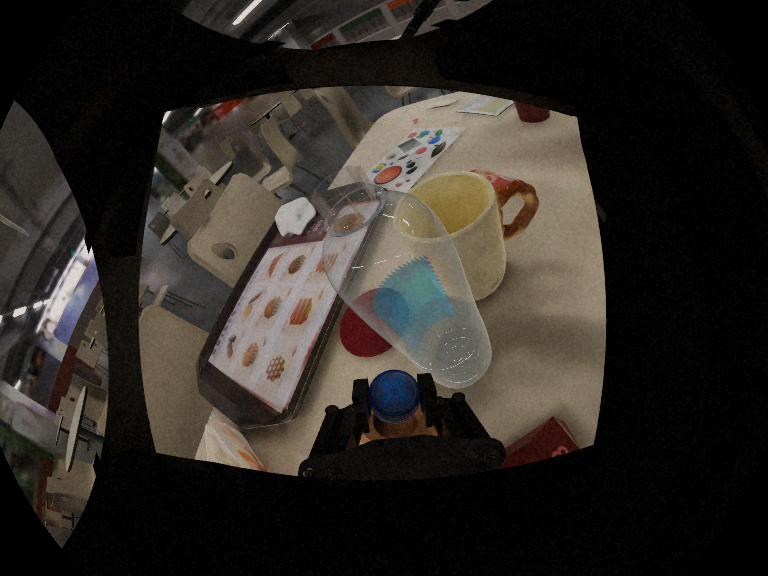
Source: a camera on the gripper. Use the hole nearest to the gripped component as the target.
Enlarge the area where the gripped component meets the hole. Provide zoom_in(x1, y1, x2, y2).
zoom_in(370, 390, 470, 490)
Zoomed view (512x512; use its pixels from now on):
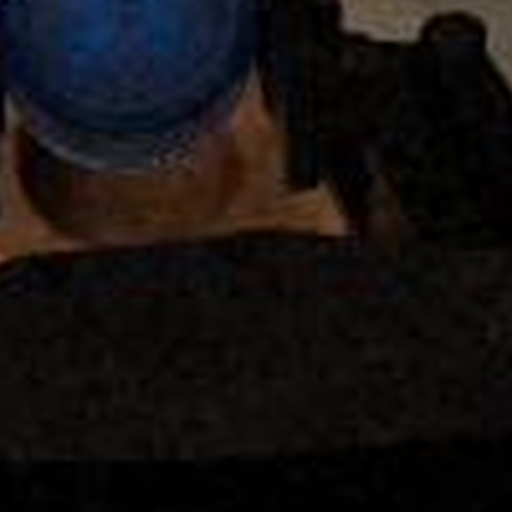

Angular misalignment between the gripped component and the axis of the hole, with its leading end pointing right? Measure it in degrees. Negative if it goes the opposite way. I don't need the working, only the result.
0.3

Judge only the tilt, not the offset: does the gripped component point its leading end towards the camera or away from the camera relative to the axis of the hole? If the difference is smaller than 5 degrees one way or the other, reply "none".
Away

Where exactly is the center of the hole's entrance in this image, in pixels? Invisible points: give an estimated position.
(129, 148)

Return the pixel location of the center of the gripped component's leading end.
(125, 55)

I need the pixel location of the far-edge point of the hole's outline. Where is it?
(126, 47)

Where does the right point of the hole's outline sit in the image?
(246, 142)

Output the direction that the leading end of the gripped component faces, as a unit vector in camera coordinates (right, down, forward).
[0.05, 0.68, 0.74]

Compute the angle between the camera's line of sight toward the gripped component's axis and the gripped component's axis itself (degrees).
19.9 degrees

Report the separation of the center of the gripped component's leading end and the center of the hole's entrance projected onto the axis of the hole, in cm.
2.51 cm

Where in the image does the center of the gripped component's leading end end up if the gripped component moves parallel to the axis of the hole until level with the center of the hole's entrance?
(128, 134)
